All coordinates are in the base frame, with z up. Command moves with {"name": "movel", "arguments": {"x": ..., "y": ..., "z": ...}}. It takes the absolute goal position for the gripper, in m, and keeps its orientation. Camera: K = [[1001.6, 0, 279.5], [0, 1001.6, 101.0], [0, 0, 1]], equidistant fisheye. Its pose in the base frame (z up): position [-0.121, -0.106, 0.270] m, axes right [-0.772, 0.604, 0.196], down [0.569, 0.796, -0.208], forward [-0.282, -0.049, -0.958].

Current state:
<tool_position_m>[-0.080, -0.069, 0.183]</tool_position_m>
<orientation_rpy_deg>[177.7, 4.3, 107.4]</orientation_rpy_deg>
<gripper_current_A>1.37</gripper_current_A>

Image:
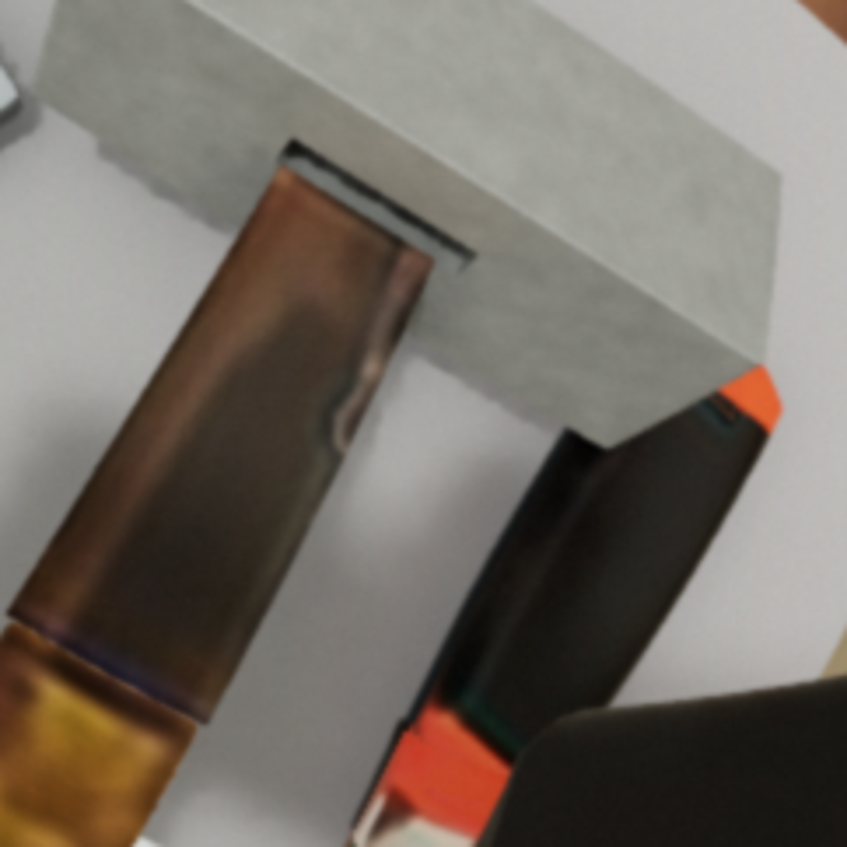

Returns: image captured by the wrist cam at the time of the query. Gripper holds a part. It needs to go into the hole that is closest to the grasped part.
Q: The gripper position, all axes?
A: [-0.080, -0.069, 0.183]
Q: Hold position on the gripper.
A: {"name": "movel", "arguments": {"x": -0.080, "y": -0.069, "z": 0.183}}
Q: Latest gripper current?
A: 1.37 A
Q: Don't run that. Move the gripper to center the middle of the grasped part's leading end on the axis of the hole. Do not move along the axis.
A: {"name": "movel", "arguments": {"x": -0.081, "y": -0.068, "z": 0.185}}
